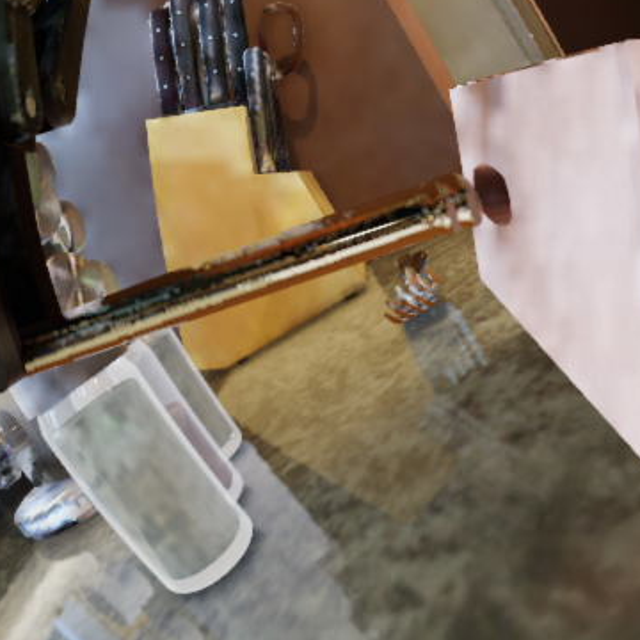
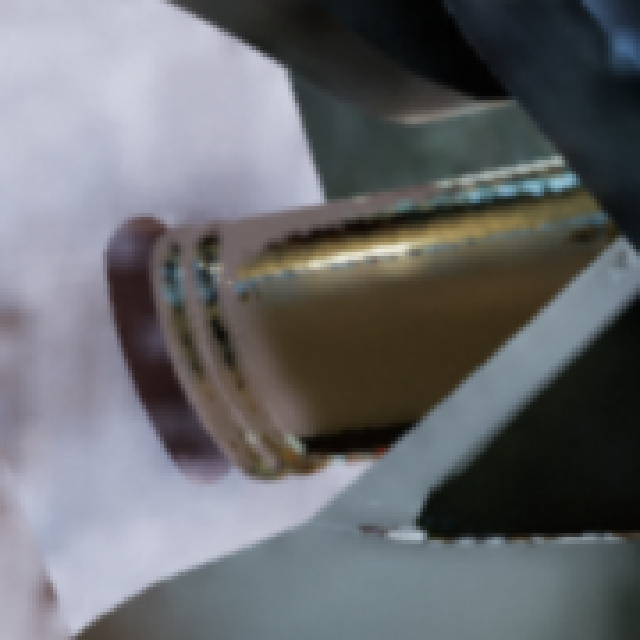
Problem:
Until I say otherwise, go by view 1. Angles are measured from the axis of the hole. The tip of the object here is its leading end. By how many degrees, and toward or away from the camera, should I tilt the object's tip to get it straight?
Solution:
5.1 degrees, toward the camera.

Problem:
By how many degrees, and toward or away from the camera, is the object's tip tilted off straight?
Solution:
5.1 degrees, away from the camera.

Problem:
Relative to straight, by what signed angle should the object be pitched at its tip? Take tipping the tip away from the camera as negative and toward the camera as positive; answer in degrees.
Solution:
+5.1°

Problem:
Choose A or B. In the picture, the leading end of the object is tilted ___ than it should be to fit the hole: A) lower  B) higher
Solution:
B

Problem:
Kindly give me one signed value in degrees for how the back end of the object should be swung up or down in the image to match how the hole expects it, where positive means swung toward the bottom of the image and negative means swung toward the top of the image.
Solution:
-7.1°

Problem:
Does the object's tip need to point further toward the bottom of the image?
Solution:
Yes
